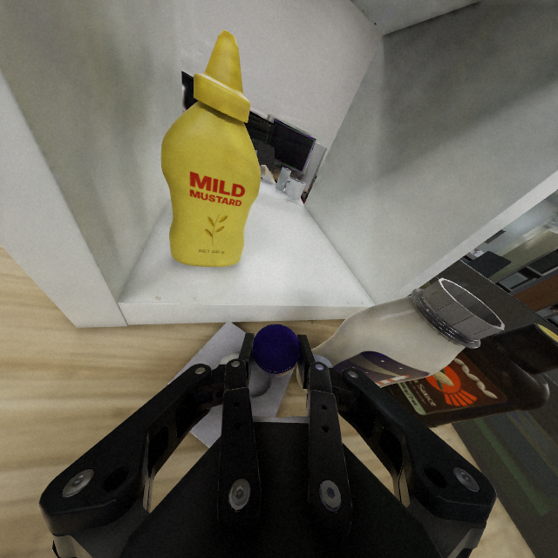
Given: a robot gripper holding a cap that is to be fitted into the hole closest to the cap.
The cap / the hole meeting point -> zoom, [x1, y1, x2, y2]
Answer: [210, 310, 330, 430]
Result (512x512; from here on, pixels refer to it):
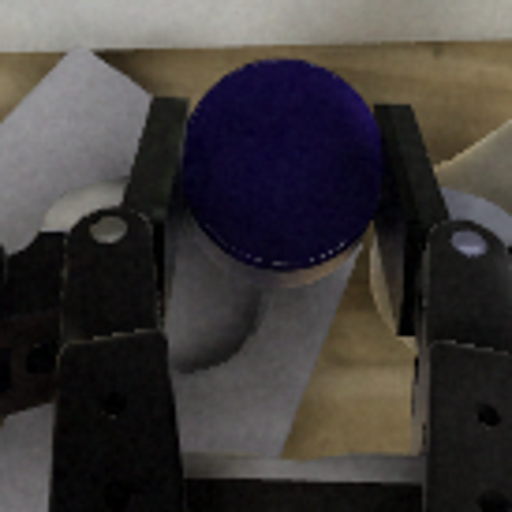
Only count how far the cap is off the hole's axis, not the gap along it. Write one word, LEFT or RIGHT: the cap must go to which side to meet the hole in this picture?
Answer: LEFT
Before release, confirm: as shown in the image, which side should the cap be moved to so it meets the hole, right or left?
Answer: Left
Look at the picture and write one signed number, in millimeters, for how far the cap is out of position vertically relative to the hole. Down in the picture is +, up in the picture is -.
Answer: -6 mm
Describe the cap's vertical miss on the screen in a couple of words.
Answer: Too far up
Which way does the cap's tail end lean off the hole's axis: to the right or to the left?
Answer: Left
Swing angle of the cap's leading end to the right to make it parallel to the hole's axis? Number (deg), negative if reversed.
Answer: -16
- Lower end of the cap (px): (279, 176)
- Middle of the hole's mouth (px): (190, 265)
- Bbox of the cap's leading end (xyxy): [181, 82, 376, 288]
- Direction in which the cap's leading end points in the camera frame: [-0.07, 0.65, 0.76]
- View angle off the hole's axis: 21 degrees
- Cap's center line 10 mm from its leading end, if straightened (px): (296, 156)
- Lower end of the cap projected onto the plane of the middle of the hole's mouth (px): (225, 239)
